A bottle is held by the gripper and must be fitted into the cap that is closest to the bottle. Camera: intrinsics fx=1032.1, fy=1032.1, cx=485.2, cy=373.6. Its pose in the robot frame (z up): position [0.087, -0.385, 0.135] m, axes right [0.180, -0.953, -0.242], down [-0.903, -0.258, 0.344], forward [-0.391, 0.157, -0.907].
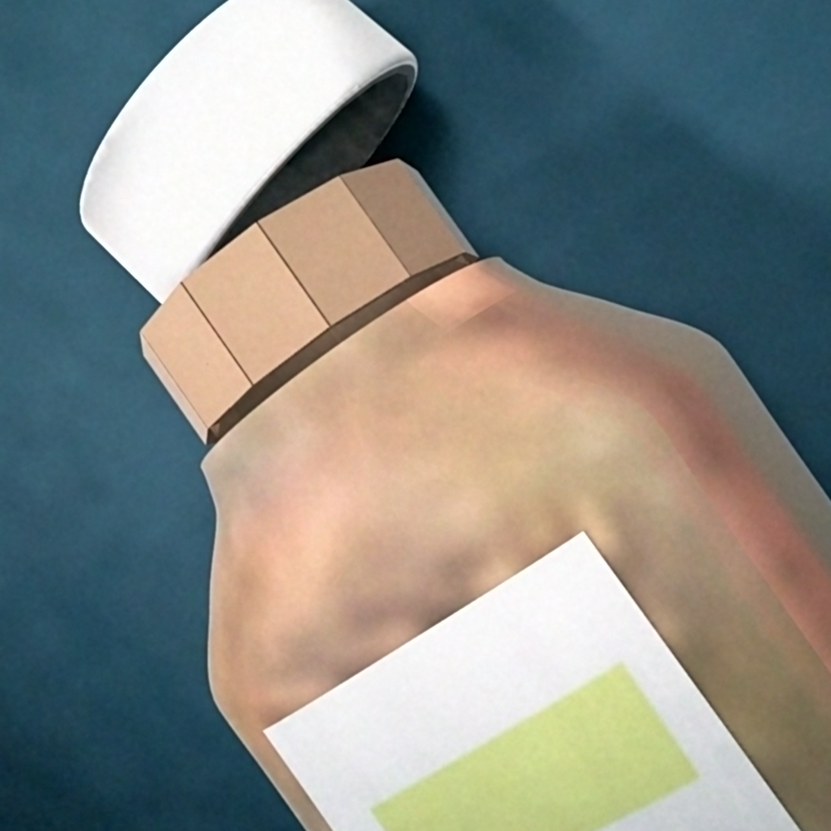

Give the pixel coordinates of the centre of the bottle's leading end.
[282, 261]

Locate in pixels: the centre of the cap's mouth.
[303, 194]

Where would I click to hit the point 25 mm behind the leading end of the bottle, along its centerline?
[414, 449]

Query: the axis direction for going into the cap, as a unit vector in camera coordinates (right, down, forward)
[-0.74, -0.67, -0.06]

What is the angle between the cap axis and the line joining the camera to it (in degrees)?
79

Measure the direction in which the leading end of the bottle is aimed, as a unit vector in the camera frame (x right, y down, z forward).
[-0.58, -0.81, 0.04]

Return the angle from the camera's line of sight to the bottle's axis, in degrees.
76

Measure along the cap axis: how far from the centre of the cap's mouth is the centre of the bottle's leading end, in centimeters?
0.52 cm

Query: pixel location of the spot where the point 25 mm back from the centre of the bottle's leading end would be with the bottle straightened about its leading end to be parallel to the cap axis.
[452, 414]

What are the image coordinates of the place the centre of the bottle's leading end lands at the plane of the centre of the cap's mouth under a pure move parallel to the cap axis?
[247, 229]

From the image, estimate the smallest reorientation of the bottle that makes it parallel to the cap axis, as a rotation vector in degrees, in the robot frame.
[9, -5, 9]

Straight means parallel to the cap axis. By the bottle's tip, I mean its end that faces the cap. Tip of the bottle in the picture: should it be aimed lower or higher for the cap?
lower

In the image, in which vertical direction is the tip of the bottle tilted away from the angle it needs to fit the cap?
Up

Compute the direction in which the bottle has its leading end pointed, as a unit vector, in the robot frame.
[0.61, 0.77, -0.18]

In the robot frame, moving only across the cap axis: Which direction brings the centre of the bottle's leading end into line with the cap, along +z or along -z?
-z

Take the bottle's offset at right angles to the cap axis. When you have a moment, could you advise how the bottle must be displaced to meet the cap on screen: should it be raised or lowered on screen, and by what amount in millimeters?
Raised, 7.3 mm

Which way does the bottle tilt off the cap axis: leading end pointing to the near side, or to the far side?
Far side

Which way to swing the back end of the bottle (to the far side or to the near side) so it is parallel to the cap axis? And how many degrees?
6 deg to the far side

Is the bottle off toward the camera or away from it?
toward

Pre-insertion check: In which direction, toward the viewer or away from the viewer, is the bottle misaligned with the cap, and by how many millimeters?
Toward the viewer, 10.5 mm
